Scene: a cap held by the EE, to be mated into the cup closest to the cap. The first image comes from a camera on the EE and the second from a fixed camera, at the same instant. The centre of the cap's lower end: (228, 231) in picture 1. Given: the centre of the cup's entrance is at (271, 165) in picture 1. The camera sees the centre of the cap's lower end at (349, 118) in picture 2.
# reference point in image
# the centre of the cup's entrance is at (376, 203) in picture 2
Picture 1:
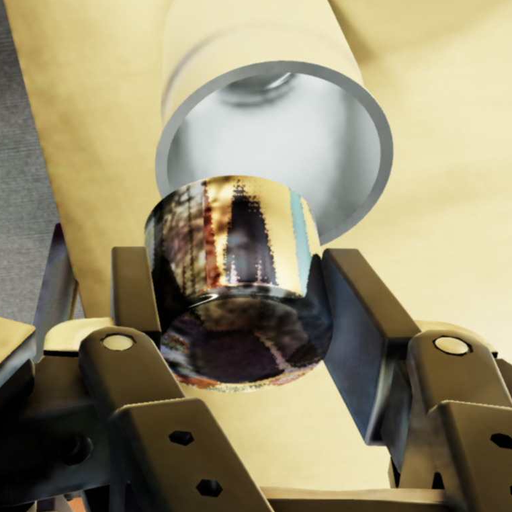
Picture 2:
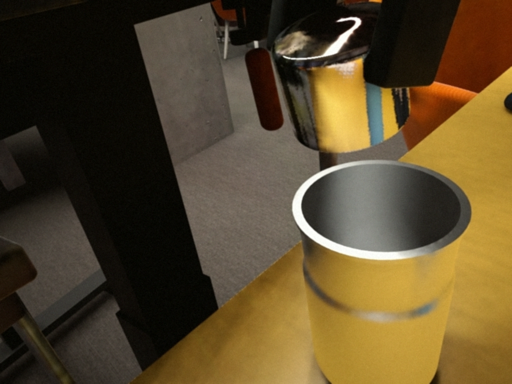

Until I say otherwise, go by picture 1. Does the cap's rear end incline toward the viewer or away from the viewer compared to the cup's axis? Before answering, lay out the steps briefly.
If it were straight, the cap would be seen about 38° from end-on
It's seen about 49° from end-on
Its rear end leans 49 - 38 = 11° away from the viewer, so its leading end points toward the viewer
Answer: Away
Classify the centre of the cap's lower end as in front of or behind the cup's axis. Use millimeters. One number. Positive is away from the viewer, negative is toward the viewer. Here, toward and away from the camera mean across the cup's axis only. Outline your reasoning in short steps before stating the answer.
Picture 1: leading end at (228, 231), cup at (271, 165)
Picture 2: leading end at (349, 118), cup at (376, 203)
Let g be the gap along the axis, d the offset away from picture 1's camera, and s the offset to the right in picture 1
s ≈ -12.0 mm
In picture 1 it looks 12.7 mm out along the axis: 0.55 g + 0.83 d + 0.04 s = 12.7
In picture 2 it looks 27.7 mm out along the axis: 0.82 g - 0.51 d - 0.27 s = 27.7
Solving: g = 28.1 mm, d = -2.8 mm
Answer: -2.8
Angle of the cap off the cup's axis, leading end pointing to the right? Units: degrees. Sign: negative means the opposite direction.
1
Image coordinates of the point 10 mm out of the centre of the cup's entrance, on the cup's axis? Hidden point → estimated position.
(275, 187)
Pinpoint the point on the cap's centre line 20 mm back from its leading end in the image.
(234, 305)
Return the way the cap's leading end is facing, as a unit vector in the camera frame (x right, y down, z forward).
[0.05, -0.74, 0.67]
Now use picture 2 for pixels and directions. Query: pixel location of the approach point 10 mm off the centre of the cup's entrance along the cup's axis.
(377, 178)
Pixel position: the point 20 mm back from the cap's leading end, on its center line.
(339, 61)
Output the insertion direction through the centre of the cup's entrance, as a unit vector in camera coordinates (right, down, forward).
[0.14, 0.83, 0.54]
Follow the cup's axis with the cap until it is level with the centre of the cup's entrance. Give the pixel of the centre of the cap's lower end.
(350, 189)
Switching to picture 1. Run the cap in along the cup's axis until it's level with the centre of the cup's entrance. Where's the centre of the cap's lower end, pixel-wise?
(221, 162)
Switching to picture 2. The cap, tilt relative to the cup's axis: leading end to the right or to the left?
Right
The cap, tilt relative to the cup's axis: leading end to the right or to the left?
Right
